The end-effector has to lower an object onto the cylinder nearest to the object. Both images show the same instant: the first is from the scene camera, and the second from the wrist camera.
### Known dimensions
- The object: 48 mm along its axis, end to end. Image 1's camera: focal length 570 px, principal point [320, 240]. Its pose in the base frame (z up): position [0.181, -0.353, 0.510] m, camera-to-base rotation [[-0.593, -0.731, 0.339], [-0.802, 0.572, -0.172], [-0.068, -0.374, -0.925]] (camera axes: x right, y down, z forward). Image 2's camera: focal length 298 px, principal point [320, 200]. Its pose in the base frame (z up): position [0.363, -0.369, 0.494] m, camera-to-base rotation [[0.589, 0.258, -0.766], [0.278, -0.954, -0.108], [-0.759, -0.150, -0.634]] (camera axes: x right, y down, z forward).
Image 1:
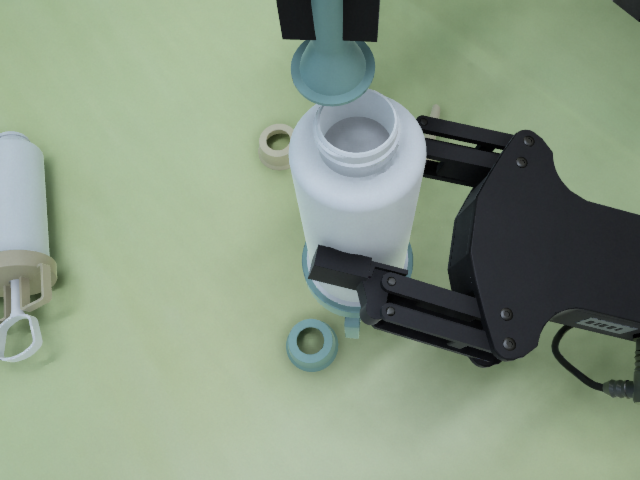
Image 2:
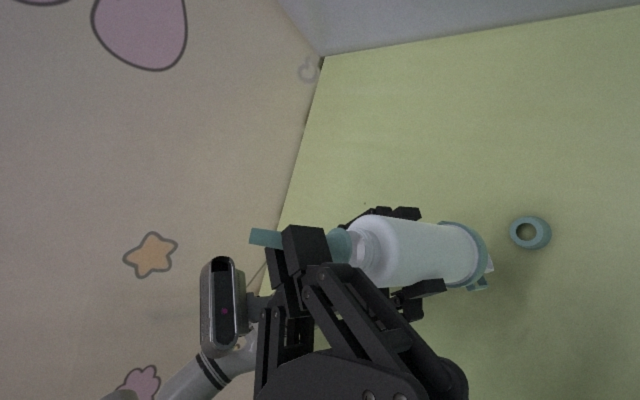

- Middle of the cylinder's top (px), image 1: [356, 119]
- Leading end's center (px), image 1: [332, 69]
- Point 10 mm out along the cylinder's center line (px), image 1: [356, 98]
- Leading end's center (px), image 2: [337, 249]
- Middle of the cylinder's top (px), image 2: [350, 249]
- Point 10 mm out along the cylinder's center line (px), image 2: [336, 248]
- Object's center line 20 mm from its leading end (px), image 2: [303, 244]
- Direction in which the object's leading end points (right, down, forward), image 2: [0.79, 0.22, 0.58]
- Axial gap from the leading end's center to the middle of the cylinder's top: 17 mm
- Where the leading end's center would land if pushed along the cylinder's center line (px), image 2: [360, 250]
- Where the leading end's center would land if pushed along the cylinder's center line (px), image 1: [335, 107]
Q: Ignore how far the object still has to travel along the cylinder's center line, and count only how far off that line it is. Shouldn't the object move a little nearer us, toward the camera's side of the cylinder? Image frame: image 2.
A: No
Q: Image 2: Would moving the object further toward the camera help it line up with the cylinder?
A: No
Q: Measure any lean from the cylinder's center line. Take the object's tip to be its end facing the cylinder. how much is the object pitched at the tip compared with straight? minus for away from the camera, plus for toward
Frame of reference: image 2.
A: +3°
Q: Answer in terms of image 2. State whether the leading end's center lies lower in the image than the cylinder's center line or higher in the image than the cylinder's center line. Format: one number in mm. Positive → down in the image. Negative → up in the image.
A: 0
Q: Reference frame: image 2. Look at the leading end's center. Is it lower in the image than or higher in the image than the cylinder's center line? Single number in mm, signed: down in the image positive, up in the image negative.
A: 0
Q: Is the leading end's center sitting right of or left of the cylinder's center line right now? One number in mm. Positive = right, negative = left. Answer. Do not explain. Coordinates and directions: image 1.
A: -6
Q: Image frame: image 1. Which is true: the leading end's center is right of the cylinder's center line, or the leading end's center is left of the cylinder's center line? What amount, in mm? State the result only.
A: 6 mm left
